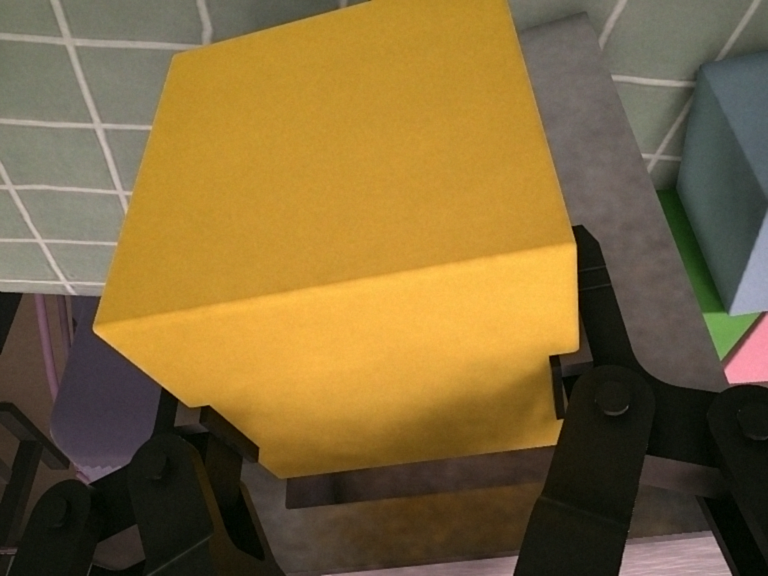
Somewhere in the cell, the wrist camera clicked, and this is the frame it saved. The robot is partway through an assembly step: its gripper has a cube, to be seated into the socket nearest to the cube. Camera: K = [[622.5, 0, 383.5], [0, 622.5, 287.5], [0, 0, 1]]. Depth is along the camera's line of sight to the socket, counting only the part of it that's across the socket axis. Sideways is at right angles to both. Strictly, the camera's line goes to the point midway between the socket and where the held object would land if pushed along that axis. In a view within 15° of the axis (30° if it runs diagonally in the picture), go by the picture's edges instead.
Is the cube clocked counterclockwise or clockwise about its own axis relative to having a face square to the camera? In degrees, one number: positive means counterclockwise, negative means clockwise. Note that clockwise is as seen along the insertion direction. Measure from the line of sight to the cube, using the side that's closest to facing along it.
-16

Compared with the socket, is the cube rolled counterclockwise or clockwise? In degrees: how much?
1 degree counterclockwise

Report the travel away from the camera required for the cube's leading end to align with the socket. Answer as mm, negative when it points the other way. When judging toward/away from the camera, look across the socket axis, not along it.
-4.3

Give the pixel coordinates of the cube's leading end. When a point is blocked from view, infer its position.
(412, 332)

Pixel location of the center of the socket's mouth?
(421, 353)

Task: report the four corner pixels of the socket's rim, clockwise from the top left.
(299, 271), (535, 218), (594, 475), (285, 514)

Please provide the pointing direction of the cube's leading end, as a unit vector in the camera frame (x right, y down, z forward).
[0.26, 0.56, 0.79]

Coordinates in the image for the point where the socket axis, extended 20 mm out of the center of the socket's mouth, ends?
(398, 315)

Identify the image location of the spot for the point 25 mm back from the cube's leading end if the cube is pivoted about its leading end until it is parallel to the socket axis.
(382, 279)

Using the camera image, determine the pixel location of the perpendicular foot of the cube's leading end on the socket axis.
(416, 346)

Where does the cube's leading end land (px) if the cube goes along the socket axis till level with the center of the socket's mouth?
(417, 340)

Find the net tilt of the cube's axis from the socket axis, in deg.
3
